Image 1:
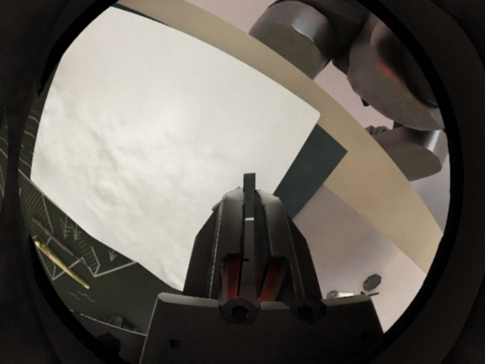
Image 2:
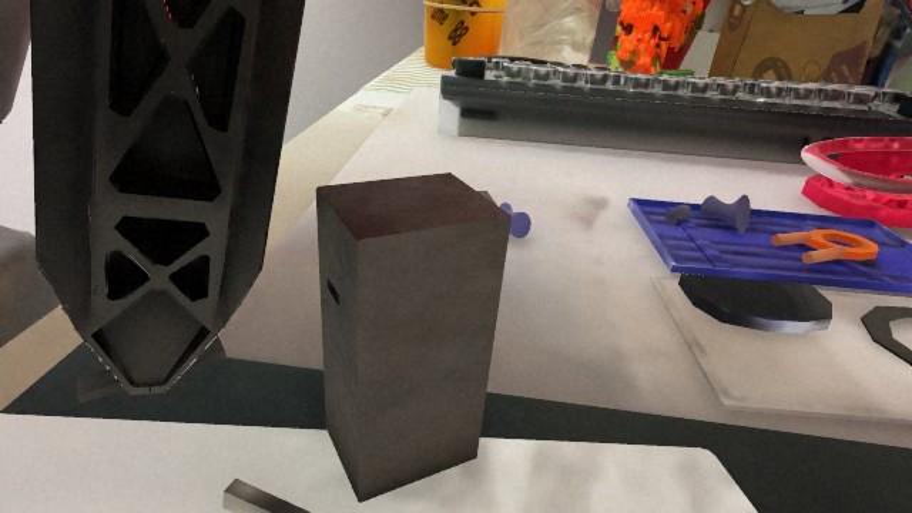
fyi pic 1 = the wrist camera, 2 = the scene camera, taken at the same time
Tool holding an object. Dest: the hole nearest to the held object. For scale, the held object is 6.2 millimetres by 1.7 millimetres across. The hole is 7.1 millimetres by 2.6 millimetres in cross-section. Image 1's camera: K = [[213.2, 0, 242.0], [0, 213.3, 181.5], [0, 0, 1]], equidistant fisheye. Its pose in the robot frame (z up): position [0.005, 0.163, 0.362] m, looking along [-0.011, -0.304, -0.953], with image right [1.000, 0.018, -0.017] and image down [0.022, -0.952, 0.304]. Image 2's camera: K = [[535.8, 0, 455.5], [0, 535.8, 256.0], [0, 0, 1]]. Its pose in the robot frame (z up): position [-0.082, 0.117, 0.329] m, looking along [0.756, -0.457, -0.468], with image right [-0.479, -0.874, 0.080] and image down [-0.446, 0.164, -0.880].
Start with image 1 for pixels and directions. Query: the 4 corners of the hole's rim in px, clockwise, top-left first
[235, 257], [248, 258], [249, 261], [235, 261]
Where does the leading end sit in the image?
[248, 217]
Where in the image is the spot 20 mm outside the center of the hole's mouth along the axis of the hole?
[242, 227]
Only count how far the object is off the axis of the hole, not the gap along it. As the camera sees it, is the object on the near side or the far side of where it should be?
the far side
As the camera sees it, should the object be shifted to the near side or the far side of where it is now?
the near side
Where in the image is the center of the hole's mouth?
[242, 259]
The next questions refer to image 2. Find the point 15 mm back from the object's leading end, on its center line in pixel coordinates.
[133, 374]
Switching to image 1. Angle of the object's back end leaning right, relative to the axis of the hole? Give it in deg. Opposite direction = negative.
-1
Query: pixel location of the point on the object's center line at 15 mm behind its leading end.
[248, 189]
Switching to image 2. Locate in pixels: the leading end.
[223, 346]
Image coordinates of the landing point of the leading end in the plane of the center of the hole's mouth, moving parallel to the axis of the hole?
[329, 322]
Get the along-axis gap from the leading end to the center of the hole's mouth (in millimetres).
20.5
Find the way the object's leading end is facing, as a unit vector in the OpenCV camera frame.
[0.87, -0.26, 0.43]
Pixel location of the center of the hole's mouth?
[332, 291]
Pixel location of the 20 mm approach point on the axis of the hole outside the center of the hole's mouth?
[222, 312]
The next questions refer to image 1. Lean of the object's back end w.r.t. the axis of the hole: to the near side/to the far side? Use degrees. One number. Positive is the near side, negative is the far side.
-5
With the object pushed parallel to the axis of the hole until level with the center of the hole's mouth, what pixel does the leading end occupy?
[247, 249]
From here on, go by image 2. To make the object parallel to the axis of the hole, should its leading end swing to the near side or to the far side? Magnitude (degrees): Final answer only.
2° to the far side
